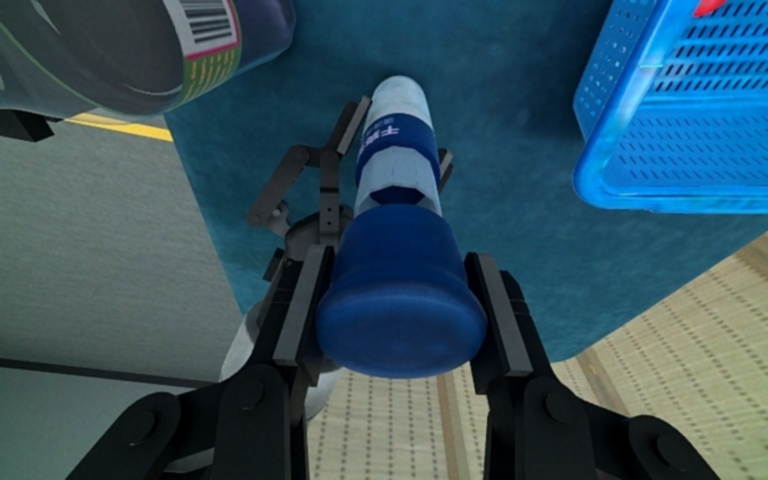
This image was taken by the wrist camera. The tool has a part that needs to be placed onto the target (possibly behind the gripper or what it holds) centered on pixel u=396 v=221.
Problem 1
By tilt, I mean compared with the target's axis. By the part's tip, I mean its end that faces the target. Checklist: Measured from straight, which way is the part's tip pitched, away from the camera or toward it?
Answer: The tip is pitched 2° away from the camera.
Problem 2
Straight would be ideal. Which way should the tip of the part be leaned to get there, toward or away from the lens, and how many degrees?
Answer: Toward the lens, 2°
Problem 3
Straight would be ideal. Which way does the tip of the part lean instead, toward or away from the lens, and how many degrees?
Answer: Away from the lens, 2°
